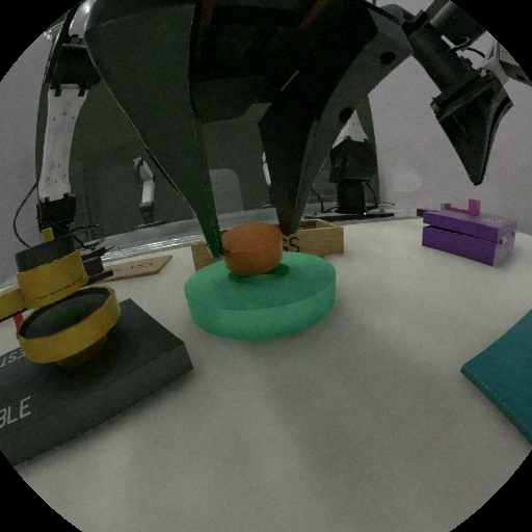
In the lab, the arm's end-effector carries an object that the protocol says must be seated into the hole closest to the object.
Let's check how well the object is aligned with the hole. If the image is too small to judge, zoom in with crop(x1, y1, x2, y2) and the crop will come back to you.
crop(210, 190, 320, 300)
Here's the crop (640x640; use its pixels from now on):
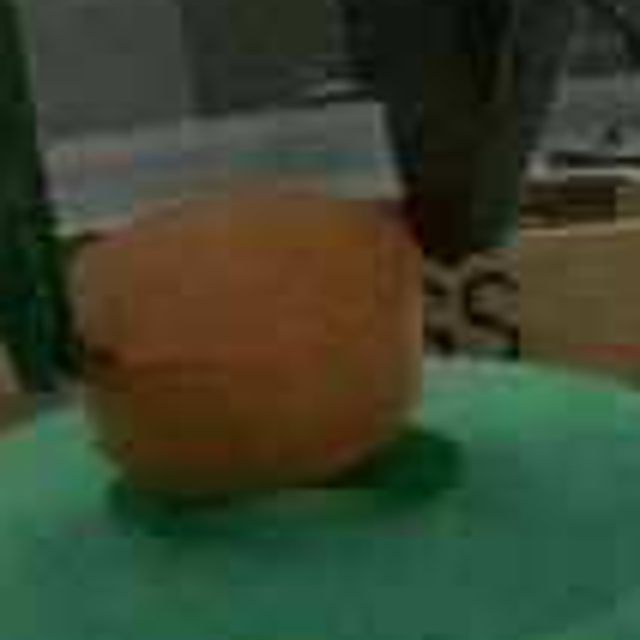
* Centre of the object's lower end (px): (253,389)
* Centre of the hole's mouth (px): (284,473)
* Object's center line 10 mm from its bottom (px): (239,307)
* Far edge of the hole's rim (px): (276,420)
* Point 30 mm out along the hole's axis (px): (250,182)
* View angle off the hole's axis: 71°
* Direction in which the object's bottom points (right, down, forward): [0.11, 0.80, 0.59]
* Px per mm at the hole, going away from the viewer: 3.2
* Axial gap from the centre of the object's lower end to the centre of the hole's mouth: 7.8 mm
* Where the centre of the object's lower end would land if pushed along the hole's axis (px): (261,459)
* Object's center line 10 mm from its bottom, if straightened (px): (241,296)
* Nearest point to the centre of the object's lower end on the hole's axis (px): (275,400)
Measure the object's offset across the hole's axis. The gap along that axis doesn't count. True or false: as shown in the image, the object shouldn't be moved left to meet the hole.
True
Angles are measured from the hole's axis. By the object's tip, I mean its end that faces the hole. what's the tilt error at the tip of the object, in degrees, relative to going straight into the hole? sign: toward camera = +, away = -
-18°
